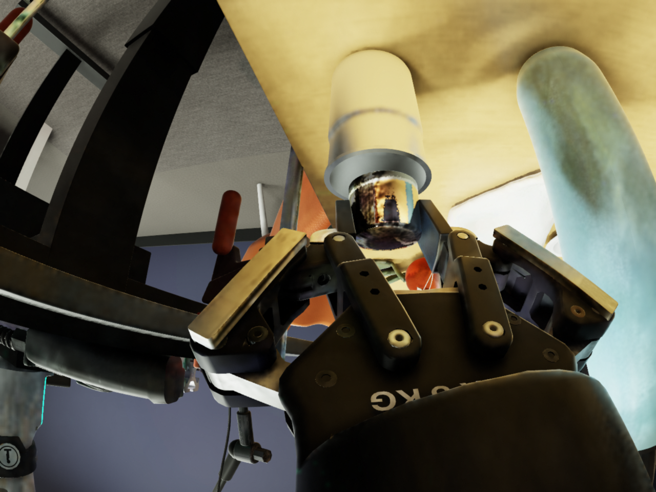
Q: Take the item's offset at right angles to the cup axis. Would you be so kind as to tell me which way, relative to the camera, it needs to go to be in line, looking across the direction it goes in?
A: Toward the camera

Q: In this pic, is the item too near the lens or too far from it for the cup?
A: Too far

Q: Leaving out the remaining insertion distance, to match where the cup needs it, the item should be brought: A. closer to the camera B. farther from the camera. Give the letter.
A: A

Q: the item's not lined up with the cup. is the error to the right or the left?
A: to the right

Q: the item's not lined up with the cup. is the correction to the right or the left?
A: to the left
